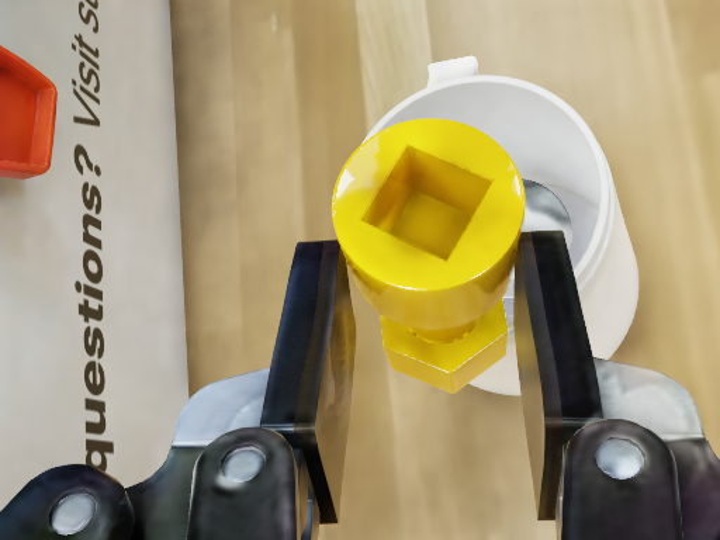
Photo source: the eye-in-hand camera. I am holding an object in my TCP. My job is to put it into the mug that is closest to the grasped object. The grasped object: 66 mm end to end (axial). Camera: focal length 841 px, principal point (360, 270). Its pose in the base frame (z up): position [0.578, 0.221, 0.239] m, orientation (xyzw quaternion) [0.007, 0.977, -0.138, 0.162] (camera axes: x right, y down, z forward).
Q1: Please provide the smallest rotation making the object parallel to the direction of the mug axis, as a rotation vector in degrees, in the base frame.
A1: [-5, 11, 0]
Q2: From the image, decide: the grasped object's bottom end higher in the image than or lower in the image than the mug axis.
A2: lower
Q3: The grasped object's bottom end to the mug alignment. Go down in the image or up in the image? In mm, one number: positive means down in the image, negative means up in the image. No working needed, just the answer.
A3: -32.1
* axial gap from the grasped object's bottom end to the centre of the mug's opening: 3.8 mm
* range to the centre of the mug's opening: 19.9 cm
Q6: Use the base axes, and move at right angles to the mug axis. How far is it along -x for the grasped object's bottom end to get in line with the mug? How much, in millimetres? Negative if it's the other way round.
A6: 4.6
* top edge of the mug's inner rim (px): (463, 83)
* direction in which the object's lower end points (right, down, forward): [0.13, 0.36, 0.92]
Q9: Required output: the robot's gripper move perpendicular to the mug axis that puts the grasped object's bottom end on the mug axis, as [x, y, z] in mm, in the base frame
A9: [-4.6, -32.2, 0.0]
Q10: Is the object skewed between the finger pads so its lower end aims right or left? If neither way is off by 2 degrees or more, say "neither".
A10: neither
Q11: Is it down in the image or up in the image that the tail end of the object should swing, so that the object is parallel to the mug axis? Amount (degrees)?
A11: 4.6 degrees down
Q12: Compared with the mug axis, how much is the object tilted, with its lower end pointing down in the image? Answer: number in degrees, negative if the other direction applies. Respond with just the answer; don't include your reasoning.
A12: 4.6
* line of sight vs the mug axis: 23.6 degrees
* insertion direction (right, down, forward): [0.32, 0.27, 0.91]
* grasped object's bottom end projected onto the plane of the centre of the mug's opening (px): (448, 334)
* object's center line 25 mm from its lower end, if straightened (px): (415, 305)
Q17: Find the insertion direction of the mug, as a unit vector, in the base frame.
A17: [0.00, 0.00, -1.00]
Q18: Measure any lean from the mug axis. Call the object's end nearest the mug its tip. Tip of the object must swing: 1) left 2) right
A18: 2
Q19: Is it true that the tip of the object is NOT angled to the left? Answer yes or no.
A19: no
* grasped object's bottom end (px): (444, 331)
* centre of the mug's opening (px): (468, 198)
